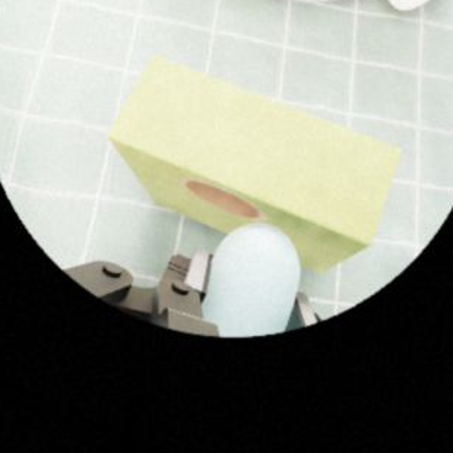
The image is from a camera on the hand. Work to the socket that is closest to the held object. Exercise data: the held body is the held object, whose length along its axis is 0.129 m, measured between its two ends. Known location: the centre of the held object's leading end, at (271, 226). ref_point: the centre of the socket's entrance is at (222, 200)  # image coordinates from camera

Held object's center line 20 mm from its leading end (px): (252, 279)
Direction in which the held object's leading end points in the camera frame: [0.34, -0.85, 0.40]
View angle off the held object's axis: 75 deg
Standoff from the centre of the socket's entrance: 4.1 mm
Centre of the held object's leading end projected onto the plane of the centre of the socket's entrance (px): (275, 216)
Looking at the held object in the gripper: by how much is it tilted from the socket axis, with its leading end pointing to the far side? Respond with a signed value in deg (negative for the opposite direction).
4
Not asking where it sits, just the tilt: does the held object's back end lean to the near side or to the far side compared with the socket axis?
Near side
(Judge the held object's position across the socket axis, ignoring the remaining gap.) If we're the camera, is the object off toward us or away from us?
toward us
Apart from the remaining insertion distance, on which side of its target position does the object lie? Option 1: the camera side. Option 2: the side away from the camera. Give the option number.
1
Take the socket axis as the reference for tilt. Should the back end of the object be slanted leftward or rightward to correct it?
It should be slanted leftward.
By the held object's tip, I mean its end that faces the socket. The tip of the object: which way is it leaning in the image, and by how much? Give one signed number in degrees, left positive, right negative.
2°
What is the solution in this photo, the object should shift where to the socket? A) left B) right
A
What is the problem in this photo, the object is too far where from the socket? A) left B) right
B
